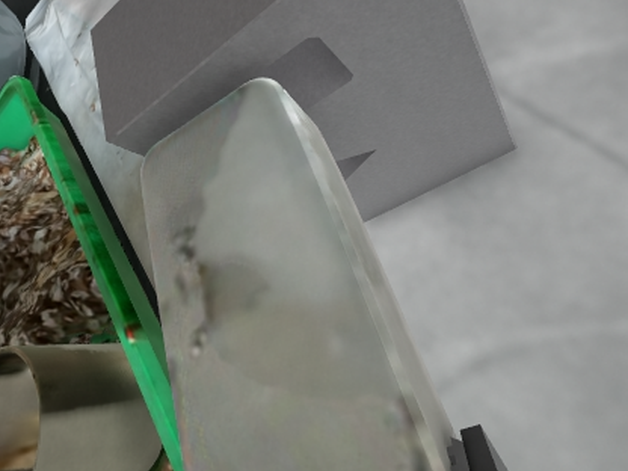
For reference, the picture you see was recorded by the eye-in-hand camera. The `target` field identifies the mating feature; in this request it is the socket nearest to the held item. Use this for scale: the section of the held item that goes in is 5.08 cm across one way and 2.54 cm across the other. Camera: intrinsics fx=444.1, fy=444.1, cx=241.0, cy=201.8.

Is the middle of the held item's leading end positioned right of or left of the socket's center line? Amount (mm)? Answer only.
Left, 14 mm
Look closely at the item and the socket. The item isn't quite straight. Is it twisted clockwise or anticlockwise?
clockwise
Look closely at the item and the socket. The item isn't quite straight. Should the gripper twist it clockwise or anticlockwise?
anticlockwise
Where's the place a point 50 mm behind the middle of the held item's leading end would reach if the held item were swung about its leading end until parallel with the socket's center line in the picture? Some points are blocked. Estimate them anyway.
(268, 290)
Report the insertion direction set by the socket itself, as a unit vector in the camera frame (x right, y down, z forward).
[-0.25, -0.86, 0.44]
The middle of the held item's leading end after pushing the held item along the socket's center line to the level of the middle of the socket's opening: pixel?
(219, 120)
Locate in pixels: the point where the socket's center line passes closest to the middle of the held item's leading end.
(267, 119)
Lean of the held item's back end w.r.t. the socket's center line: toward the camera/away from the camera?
Toward
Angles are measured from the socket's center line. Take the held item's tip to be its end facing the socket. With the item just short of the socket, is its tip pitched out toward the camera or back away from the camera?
Back away from the camera
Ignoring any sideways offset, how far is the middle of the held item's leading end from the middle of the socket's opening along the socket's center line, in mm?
5 mm
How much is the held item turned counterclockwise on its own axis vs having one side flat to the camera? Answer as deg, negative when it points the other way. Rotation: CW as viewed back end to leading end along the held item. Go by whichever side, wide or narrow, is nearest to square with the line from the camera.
25.4
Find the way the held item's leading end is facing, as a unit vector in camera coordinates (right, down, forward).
[-0.23, -0.83, 0.51]
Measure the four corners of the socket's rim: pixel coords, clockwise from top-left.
(173, 137), (314, 31), (355, 77), (226, 162)
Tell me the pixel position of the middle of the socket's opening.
(263, 107)
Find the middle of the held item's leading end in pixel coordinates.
(222, 132)
